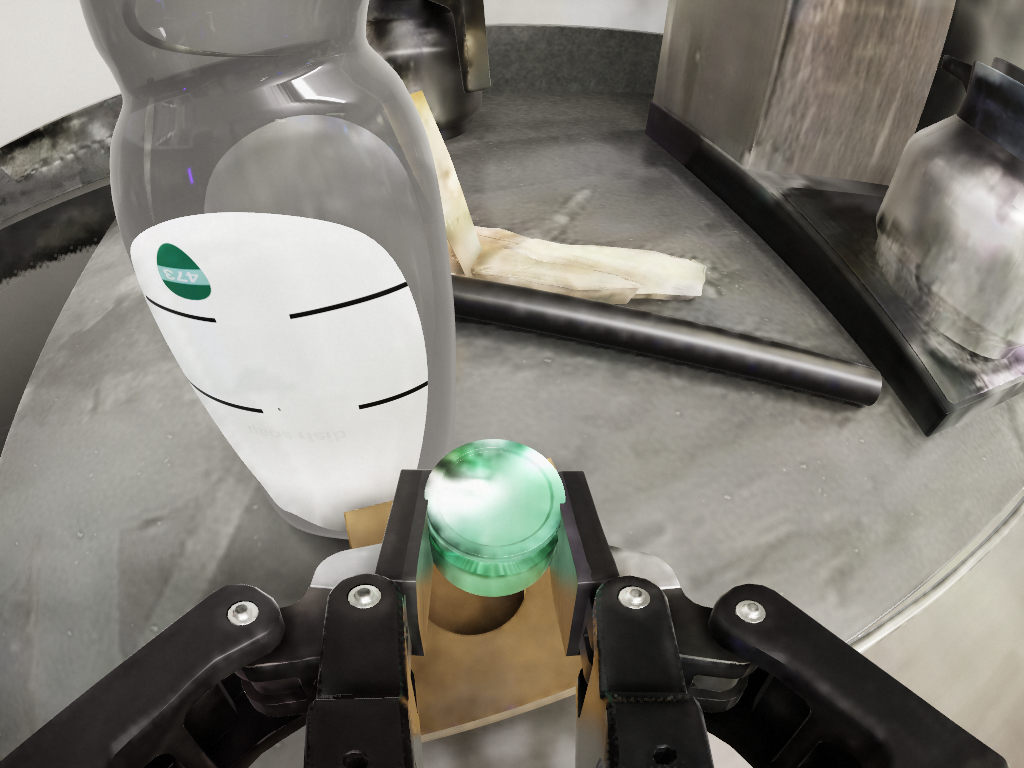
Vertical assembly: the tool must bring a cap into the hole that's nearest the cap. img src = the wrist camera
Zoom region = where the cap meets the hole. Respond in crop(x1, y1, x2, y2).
crop(390, 440, 650, 700)
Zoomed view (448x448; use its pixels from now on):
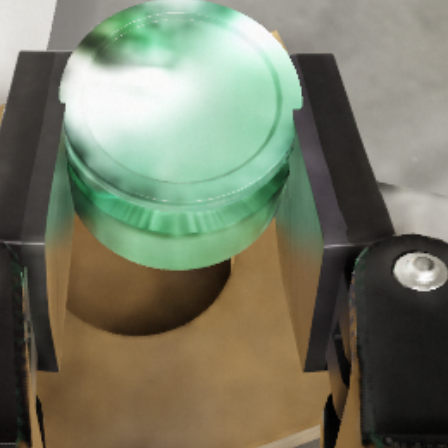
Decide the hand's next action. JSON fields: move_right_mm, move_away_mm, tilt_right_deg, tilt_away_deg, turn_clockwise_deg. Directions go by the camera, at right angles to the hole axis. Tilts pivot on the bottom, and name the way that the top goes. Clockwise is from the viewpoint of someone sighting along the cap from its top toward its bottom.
{"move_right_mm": -6.4, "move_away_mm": -0.4, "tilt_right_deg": -1, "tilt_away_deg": -3, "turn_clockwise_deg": 0}
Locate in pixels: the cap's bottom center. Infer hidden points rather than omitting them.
(175, 168)
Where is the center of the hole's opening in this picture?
(136, 241)
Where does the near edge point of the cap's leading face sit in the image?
(182, 271)
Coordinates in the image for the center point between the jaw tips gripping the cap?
(175, 113)
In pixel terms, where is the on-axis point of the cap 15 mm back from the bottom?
(178, 113)
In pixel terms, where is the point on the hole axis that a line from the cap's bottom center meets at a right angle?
(129, 172)
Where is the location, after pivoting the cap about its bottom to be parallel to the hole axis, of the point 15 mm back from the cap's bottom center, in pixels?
(176, 118)
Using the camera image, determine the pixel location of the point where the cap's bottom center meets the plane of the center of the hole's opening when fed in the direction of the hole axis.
(174, 238)
